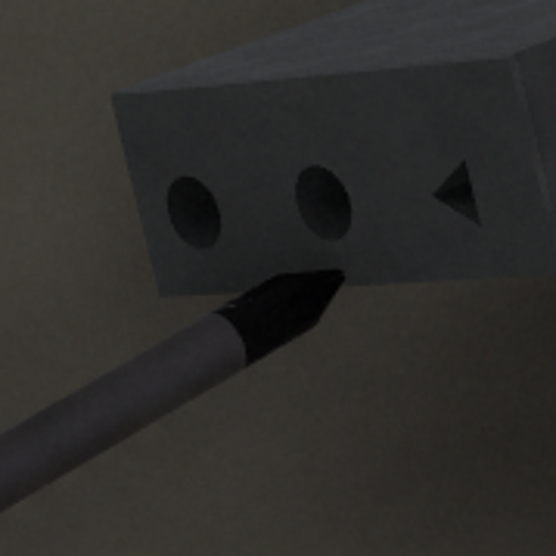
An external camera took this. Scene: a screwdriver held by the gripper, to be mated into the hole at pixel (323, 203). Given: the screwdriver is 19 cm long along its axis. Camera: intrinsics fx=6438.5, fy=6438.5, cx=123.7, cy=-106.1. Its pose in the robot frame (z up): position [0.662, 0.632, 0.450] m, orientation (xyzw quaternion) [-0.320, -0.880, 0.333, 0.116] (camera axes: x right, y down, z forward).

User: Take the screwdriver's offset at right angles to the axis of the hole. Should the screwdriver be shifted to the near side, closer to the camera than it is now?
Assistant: No
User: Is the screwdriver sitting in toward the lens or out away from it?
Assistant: in
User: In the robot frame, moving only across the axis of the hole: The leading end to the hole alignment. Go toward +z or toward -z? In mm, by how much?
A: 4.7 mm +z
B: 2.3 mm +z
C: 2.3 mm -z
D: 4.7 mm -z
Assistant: B
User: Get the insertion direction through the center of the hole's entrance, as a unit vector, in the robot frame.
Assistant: [-0.94, 0.00, -0.33]
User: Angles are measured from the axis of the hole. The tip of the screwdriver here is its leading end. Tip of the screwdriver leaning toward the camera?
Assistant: Yes
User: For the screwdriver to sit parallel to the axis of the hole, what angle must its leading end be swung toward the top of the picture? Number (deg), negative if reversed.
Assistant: -7
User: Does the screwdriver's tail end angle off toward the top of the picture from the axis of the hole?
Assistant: No
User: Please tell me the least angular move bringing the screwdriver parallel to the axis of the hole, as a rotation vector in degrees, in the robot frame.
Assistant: [0, -11, -1]
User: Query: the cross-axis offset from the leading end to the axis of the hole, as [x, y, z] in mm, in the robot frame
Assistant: [-0.8, -4.9, 2.3]
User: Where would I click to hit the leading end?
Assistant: (340, 274)
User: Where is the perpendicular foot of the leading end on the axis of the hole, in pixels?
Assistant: (306, 210)
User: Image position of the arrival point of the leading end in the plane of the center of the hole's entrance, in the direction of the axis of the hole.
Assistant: (357, 267)
